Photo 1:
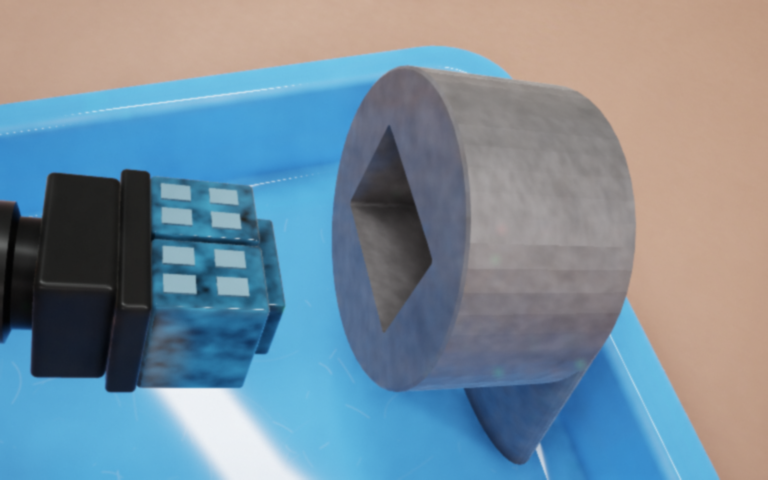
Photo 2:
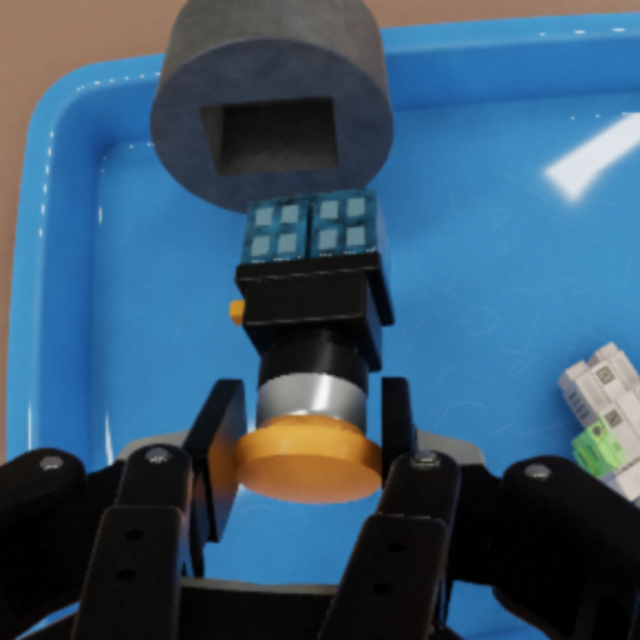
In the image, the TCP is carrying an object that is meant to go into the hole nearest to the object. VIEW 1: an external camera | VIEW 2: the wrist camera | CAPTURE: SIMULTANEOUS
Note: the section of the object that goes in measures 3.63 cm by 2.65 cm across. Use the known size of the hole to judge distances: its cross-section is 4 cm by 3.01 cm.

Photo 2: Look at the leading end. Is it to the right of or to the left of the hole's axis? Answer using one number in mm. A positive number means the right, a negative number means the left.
15.3
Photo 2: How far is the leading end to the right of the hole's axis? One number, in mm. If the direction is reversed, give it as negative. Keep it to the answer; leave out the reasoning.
15.3
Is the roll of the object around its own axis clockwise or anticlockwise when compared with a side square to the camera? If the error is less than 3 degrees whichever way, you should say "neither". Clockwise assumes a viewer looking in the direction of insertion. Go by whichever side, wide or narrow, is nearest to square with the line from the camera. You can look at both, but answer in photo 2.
anticlockwise
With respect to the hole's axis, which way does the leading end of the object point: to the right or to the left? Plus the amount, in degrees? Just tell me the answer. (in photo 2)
4 degrees right
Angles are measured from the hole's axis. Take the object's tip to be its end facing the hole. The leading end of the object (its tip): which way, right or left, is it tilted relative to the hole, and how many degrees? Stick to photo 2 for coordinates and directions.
Right, 4°
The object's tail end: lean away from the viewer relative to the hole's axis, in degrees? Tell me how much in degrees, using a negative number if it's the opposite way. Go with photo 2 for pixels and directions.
0
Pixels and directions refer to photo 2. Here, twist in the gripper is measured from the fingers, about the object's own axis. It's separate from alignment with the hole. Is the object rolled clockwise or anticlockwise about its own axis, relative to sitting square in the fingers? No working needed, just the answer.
anticlockwise
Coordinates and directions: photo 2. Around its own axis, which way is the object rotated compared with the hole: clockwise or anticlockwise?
anticlockwise
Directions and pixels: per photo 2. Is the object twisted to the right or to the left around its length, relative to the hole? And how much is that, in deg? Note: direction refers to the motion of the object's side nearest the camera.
7 degrees left
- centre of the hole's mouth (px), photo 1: [386, 228]
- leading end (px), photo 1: [270, 286]
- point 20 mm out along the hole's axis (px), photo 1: [305, 225]
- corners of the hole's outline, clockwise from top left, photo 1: [389, 122], [433, 261], [383, 334], [349, 202]
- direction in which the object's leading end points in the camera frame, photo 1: [0.92, 0.08, 0.37]
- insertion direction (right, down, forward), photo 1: [0.91, 0.03, 0.41]
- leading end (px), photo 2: [322, 211]
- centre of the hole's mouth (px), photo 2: [271, 138]
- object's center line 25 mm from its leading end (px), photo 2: [318, 284]
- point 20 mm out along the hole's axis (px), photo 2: [268, 185]
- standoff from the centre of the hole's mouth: 29.9 mm
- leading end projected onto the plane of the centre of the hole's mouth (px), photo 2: [320, 138]
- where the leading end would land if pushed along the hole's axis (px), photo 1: [399, 286]
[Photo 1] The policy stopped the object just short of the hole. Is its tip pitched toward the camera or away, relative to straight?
Its tip is pitched toward the camera.
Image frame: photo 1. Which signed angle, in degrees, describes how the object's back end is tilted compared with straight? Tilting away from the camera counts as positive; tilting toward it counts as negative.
+2°
